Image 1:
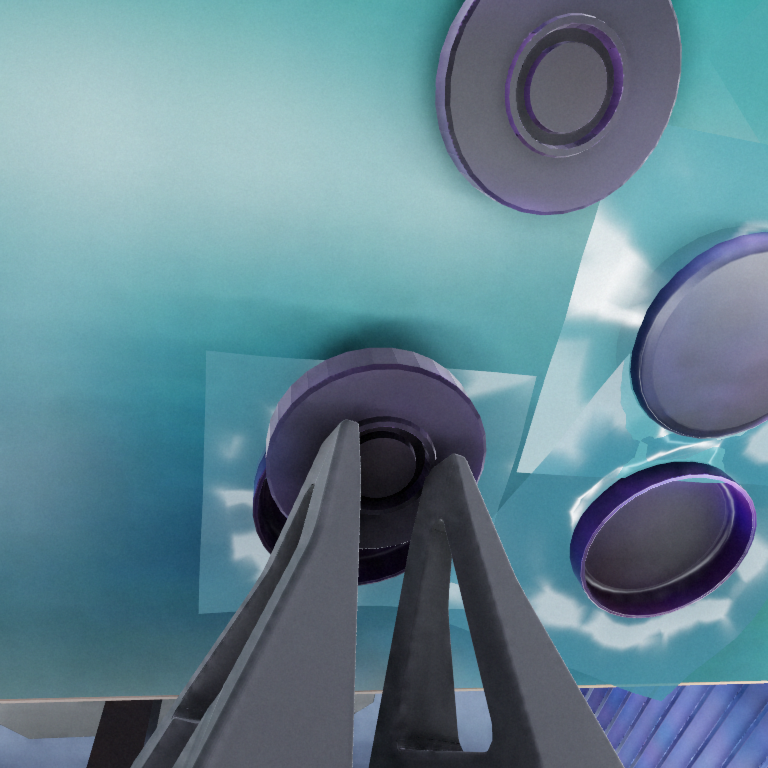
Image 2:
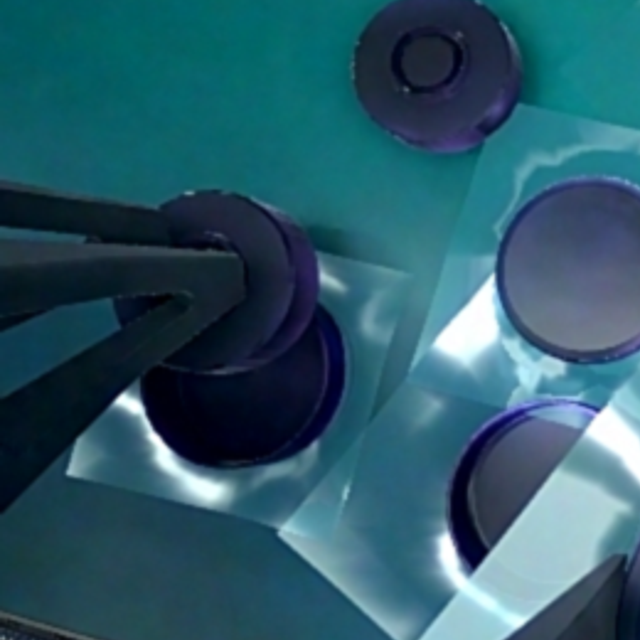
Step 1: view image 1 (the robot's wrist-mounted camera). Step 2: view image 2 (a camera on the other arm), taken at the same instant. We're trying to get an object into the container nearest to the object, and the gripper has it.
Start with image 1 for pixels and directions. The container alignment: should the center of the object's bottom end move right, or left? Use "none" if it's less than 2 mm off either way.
Left
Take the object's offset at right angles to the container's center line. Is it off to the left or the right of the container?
right
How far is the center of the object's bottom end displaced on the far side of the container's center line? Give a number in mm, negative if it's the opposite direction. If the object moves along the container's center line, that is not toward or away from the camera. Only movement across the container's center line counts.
-27
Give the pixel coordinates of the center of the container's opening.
(359, 508)
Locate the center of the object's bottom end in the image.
(372, 439)
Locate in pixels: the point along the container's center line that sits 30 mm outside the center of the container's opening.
(373, 584)
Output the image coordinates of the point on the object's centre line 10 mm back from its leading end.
(378, 461)
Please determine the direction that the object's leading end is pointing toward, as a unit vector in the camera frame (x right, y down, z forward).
[-0.16, -0.46, 0.88]
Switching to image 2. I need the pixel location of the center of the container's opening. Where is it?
(233, 372)
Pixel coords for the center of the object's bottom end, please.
(238, 286)
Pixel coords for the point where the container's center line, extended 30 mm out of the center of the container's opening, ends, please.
(128, 367)
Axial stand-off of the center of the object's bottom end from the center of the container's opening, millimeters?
7 mm
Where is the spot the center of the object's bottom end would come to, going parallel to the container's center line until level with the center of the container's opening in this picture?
(258, 290)
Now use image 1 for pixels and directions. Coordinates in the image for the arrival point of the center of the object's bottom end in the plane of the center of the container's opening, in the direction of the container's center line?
(369, 427)
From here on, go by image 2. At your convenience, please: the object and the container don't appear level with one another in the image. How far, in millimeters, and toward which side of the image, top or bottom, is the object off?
Toward the top, 27 mm
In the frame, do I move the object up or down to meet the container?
down
